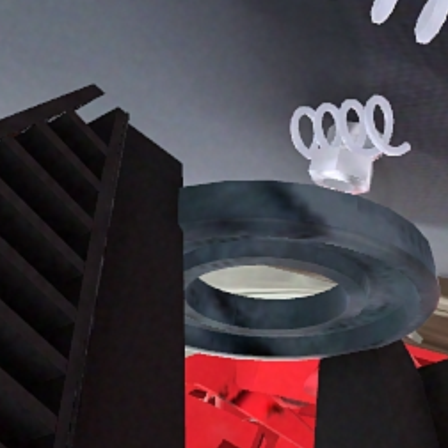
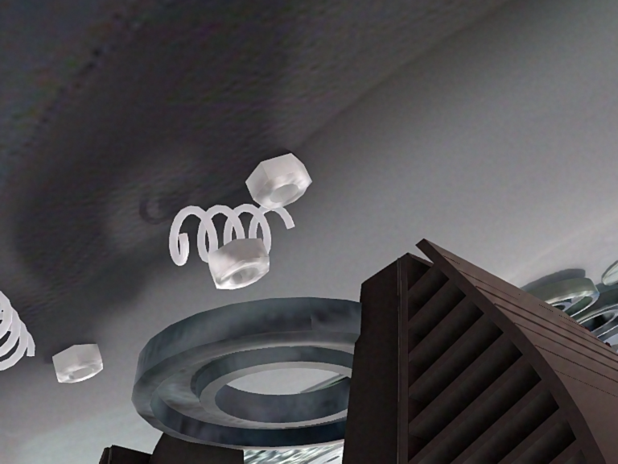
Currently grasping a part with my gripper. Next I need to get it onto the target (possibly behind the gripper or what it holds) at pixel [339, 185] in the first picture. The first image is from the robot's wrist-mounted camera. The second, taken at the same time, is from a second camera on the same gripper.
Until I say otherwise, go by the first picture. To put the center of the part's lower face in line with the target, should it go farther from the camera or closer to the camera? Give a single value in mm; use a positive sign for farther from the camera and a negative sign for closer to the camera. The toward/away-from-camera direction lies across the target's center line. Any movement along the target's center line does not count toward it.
0.4
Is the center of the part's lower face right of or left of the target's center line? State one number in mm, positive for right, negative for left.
-7.2
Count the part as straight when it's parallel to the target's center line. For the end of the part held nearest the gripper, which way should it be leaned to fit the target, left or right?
left
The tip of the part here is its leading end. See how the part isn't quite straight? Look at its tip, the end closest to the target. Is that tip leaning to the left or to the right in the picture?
Left
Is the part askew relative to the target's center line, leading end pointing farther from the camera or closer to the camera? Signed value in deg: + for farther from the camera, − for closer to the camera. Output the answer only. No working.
17
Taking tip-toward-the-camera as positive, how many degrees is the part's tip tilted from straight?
-17 degrees
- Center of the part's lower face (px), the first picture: (269, 267)
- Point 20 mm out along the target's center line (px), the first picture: (309, 317)
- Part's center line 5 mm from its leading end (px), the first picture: (267, 300)
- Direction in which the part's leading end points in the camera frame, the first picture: [0.01, -0.78, 0.62]
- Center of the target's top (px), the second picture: (244, 275)
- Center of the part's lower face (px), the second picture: (287, 367)
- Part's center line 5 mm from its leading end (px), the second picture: (288, 397)
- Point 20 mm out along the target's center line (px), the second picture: (290, 389)
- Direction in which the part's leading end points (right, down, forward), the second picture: [-0.06, -0.83, 0.55]
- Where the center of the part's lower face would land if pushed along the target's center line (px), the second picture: (254, 289)
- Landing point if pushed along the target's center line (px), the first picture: (294, 173)
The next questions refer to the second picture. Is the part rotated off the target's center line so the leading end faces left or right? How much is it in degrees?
Right, 18°
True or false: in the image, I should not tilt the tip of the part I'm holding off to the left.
False
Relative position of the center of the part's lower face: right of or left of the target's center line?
Right
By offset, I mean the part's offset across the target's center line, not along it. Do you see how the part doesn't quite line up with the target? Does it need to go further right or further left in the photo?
It needs to go further left.
